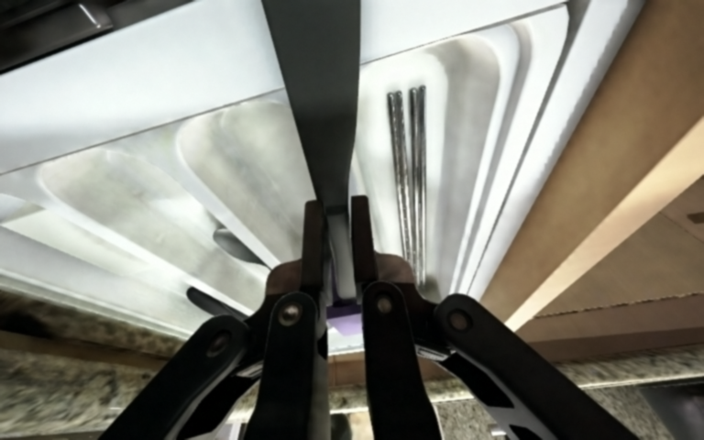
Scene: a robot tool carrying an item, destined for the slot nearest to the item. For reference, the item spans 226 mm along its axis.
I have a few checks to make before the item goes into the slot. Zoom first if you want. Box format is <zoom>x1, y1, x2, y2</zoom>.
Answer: <zoom>290, 250, 390, 350</zoom>
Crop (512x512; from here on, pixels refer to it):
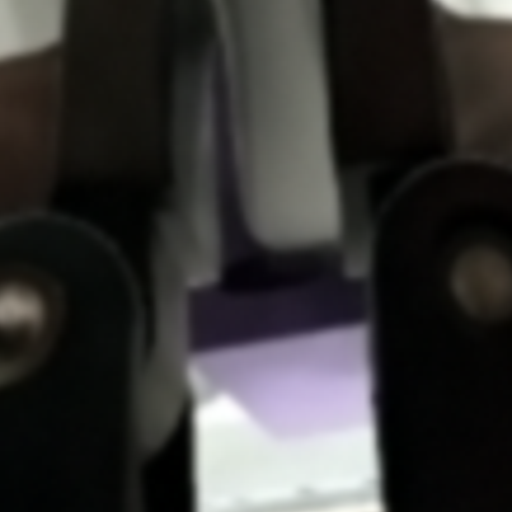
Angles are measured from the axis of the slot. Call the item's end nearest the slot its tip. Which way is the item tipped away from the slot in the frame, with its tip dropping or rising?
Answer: rising
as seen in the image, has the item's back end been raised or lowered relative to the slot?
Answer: it's been lowered.
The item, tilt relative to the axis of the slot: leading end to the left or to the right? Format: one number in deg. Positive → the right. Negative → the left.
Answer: -11
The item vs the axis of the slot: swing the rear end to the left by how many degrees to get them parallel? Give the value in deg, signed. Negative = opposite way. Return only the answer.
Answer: +11
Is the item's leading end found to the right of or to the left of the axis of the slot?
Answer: Right
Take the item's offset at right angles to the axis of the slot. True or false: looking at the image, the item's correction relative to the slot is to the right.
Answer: False
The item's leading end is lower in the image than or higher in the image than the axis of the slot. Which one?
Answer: Higher
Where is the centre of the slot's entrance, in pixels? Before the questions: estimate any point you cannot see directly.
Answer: (276, 269)
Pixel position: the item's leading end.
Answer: (317, 245)
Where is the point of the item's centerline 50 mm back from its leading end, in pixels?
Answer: (297, 114)
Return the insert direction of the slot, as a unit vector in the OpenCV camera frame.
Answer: [0.24, 0.63, 0.74]
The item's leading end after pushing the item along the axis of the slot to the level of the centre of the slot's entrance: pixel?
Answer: (319, 248)
